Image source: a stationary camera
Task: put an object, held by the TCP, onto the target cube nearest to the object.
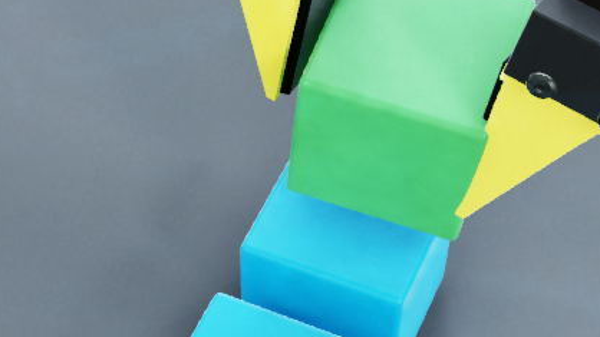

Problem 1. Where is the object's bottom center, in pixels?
(394, 151)

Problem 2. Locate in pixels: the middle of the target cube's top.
(350, 212)

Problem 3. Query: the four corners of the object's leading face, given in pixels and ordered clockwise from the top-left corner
(338, 64), (501, 111), (454, 245), (284, 191)

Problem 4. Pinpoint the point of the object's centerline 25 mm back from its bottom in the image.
(415, 58)

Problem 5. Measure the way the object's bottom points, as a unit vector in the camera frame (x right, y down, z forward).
[0.05, 0.52, 0.86]

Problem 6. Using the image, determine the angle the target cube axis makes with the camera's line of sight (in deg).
38°

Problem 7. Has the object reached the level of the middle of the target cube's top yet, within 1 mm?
No

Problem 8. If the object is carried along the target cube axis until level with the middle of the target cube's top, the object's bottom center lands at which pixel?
(390, 180)

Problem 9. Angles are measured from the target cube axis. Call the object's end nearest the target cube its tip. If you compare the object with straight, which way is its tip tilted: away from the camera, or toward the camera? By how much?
Away from the camera, 4 degrees

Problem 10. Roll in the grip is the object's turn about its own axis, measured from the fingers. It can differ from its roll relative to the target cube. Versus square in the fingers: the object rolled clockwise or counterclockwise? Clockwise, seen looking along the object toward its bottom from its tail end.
Counterclockwise

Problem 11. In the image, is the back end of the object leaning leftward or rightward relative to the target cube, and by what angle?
Rightward, 4°

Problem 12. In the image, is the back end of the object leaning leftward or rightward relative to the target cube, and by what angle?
Rightward, 4°

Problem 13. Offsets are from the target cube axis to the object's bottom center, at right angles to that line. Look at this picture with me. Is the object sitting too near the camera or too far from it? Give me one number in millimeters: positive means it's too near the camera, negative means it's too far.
-8 mm

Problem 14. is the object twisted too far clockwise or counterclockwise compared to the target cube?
counterclockwise

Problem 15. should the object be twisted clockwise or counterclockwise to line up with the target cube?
clockwise
